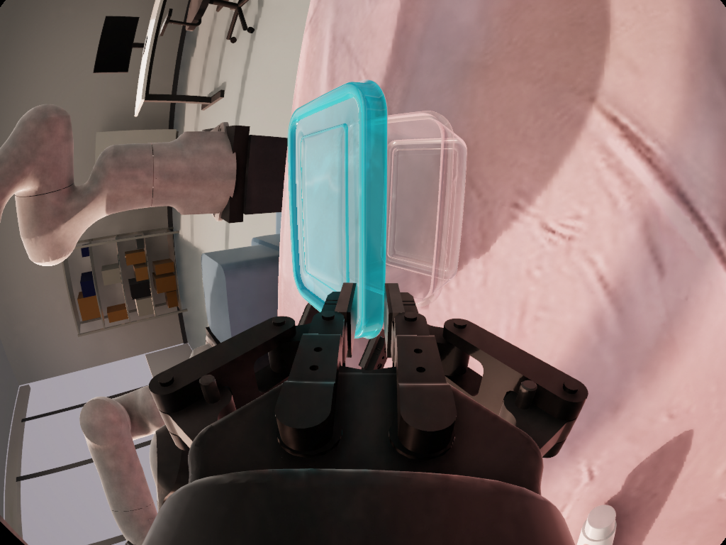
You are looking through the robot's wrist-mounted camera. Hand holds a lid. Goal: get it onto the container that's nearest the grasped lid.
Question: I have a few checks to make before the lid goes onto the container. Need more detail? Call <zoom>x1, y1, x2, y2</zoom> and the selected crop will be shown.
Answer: <zoom>280, 40, 630, 390</zoom>
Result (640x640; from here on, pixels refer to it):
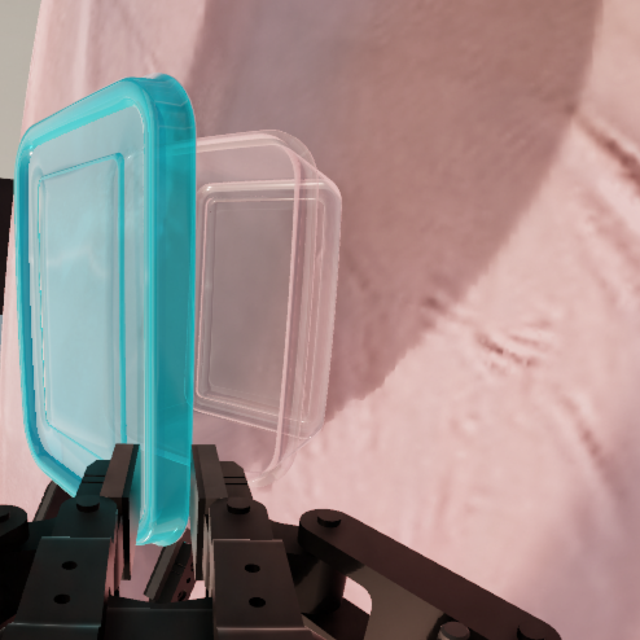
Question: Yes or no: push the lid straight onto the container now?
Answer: No. Swing the lid's tail end 13° towards the camera, pivoting on its leading end. Then guide it straight on.
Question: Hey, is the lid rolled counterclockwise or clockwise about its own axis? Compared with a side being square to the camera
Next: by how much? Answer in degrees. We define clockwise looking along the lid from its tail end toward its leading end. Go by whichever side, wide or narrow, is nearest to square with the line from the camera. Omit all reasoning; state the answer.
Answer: 7° clockwise
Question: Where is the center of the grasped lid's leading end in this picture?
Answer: [96, 308]
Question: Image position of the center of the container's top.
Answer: [184, 304]
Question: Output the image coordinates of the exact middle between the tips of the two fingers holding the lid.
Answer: [164, 486]
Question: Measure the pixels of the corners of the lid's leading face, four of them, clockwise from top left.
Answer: [34, 130], [196, 56], [188, 568], [44, 458]
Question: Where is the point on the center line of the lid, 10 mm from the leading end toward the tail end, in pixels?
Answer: [69, 310]
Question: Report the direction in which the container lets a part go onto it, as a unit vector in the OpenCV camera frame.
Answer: [0.70, -0.17, 0.70]
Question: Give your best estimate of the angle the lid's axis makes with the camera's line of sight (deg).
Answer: 63
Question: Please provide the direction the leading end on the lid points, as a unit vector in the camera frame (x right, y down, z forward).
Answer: [0.84, -0.17, 0.52]
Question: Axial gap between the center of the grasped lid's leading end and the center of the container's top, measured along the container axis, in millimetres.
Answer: 47.1 mm
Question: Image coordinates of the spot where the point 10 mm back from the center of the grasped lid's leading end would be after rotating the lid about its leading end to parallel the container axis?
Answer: [73, 309]
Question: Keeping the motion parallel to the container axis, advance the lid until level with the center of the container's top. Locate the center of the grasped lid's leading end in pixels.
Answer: [186, 306]
